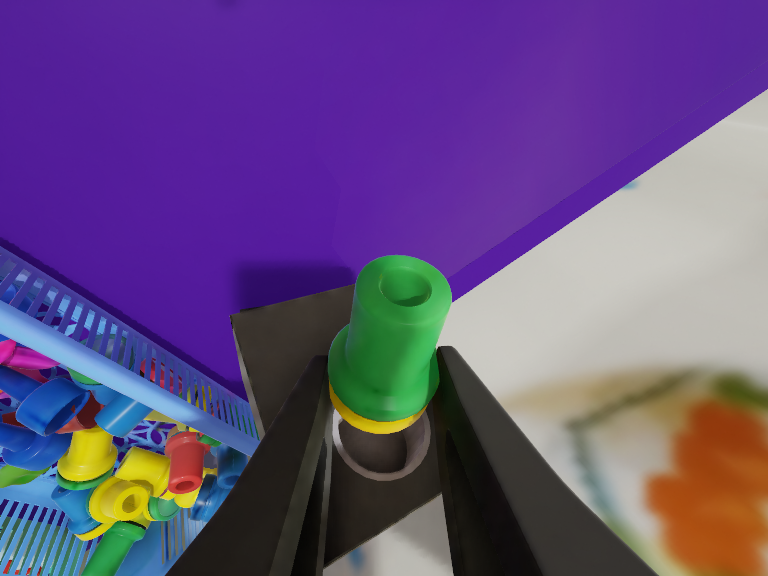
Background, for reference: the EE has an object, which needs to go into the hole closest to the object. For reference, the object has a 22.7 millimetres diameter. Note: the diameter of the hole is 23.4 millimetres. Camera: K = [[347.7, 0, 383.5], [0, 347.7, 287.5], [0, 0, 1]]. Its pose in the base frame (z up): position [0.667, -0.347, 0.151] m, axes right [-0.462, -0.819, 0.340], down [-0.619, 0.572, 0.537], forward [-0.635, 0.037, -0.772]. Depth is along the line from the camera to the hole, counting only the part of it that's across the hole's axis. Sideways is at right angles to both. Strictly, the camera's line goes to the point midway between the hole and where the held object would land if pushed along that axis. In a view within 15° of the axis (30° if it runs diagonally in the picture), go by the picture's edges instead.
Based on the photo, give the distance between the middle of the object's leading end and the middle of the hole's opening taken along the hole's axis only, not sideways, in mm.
22 mm
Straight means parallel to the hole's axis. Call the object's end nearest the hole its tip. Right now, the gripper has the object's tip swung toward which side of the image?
Right
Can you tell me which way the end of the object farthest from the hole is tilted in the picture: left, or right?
Left
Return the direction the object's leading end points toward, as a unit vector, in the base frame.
[-0.82, 0.53, -0.24]
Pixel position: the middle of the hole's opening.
(382, 424)
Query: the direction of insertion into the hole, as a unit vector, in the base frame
[-0.77, 0.57, -0.29]
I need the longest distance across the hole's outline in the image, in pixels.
92 px
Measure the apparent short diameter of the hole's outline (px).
85 px
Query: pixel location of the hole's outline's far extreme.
(399, 389)
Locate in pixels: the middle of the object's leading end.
(379, 382)
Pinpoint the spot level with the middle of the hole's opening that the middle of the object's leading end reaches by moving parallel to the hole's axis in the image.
(363, 419)
